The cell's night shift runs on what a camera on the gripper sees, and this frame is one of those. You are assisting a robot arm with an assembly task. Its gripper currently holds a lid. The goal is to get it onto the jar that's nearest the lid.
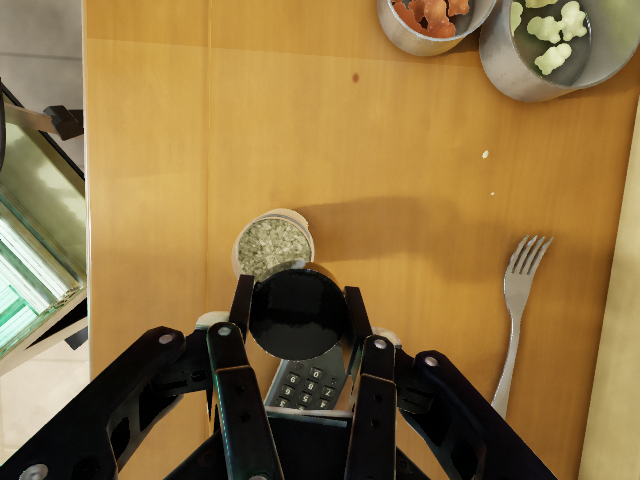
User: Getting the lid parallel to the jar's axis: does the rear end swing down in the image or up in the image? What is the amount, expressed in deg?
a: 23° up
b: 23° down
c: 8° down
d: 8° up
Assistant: d
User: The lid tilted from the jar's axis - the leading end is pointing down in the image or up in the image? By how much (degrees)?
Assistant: up, 8°
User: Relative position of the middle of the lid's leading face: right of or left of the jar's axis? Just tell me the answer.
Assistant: right
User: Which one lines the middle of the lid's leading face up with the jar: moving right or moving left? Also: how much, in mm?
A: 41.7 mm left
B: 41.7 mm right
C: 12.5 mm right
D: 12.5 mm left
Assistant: D
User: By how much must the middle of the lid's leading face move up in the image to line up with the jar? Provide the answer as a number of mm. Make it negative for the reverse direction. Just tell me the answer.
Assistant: 21.0
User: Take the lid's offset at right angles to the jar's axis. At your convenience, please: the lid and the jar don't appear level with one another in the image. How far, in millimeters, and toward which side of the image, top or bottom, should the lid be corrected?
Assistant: Toward the top, 21.0 mm
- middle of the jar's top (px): (273, 254)
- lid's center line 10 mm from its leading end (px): (297, 314)
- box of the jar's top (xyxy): [238, 219, 309, 289]
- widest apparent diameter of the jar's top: 71 px
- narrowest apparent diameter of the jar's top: 69 px
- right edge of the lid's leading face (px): (344, 303)
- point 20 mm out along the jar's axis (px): (270, 261)
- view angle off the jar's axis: 10°
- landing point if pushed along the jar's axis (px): (298, 294)
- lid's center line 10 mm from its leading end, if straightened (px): (297, 311)
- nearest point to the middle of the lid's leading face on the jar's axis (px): (270, 261)
